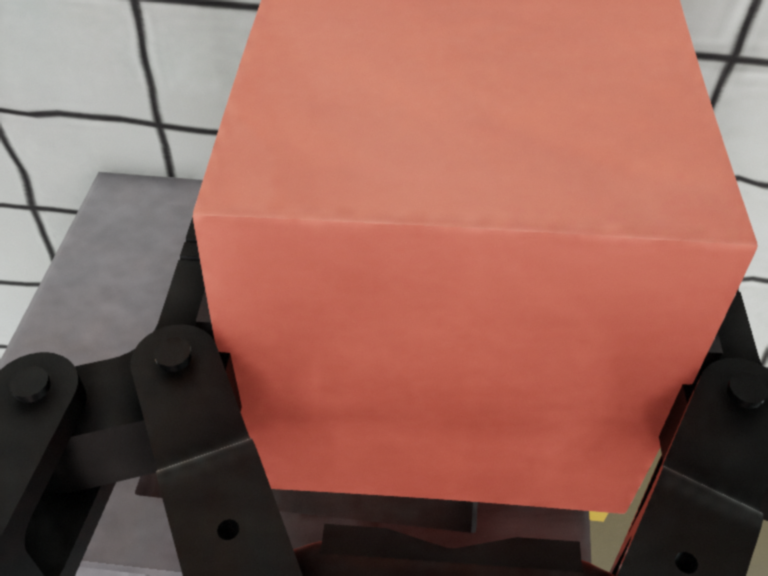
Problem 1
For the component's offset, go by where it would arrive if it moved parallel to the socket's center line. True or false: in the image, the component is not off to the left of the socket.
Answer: True

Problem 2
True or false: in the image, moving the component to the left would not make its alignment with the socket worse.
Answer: True

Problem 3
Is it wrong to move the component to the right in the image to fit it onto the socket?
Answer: Yes

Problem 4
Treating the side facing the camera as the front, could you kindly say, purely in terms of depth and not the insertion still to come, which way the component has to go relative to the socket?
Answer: Toward the back

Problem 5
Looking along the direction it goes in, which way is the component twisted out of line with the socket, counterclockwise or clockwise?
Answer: It's twisted 3° counterclockwise out of line.

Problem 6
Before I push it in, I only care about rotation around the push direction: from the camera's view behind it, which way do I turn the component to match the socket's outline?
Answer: Clockwise
